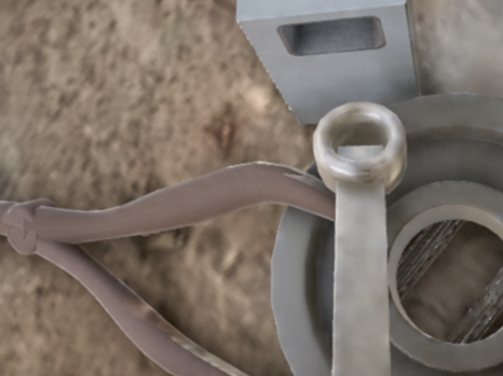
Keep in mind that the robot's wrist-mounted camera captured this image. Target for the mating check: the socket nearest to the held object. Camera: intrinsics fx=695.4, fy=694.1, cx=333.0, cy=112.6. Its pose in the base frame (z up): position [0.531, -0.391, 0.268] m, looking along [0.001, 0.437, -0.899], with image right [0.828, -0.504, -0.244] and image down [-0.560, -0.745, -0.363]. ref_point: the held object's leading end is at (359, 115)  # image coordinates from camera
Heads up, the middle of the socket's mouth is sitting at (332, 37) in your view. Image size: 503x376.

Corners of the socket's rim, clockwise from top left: (279, 26), (375, 16), (382, 47), (293, 55)
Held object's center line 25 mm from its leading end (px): (361, 181)
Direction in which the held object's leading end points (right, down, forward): [0.00, -0.78, 0.63]
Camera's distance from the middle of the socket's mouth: 22.5 cm
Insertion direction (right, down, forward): [-0.02, -0.93, 0.38]
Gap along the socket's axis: 24.4 mm
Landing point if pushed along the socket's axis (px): (357, 46)
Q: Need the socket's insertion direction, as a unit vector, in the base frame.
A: [0.51, 0.86, 0.00]
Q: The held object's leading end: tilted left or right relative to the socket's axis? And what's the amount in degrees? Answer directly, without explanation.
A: 0.6 deg right
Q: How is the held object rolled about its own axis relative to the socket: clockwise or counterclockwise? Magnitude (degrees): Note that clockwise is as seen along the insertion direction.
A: 5.0 deg clockwise
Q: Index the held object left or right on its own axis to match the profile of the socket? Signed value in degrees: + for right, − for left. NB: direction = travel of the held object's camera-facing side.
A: -5.0
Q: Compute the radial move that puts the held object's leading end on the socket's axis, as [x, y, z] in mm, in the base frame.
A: [-5.4, 3.2, 8.8]
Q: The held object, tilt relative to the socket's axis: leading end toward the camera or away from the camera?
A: Away
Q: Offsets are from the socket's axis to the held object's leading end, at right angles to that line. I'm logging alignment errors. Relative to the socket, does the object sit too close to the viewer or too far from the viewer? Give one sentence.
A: It sits too far from the viewer.
